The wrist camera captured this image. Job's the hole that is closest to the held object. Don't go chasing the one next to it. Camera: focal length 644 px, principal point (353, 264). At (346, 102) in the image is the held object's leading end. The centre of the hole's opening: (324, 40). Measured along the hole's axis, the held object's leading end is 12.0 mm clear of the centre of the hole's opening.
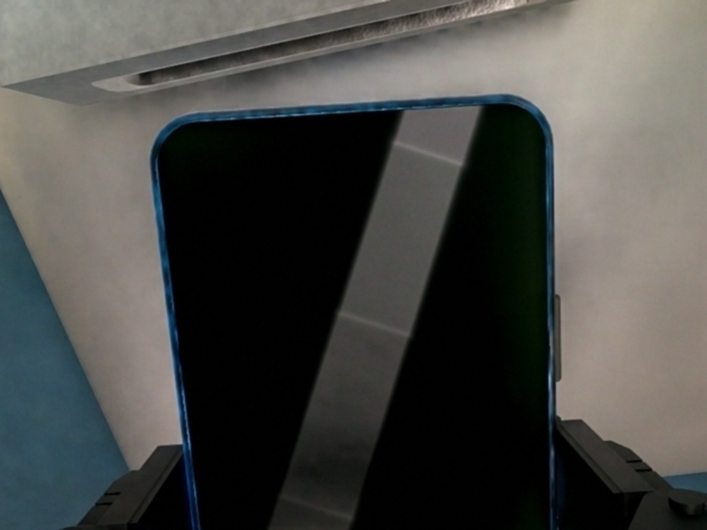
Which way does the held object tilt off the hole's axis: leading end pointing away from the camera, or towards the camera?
towards
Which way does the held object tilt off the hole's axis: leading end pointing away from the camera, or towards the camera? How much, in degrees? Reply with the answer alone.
towards, 4°
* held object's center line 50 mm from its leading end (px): (363, 356)
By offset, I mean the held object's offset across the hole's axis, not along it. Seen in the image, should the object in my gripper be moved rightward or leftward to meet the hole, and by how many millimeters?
Leftward, 2.1 mm
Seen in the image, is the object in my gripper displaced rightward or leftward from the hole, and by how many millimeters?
Rightward, 2.1 mm
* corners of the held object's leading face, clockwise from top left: (165, 112), (527, 88), (515, 93), (178, 115)
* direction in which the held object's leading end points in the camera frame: [-0.06, -0.98, -0.16]
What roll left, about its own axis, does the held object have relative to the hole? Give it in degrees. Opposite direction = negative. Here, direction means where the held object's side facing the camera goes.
-5
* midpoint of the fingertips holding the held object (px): (371, 471)
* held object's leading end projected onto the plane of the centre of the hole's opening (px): (334, 38)
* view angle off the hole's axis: 76°
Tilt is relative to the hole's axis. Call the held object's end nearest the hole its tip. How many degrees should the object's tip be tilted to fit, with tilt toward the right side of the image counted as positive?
-7°
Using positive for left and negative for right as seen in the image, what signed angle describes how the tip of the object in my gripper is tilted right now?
-7°
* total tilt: 8°
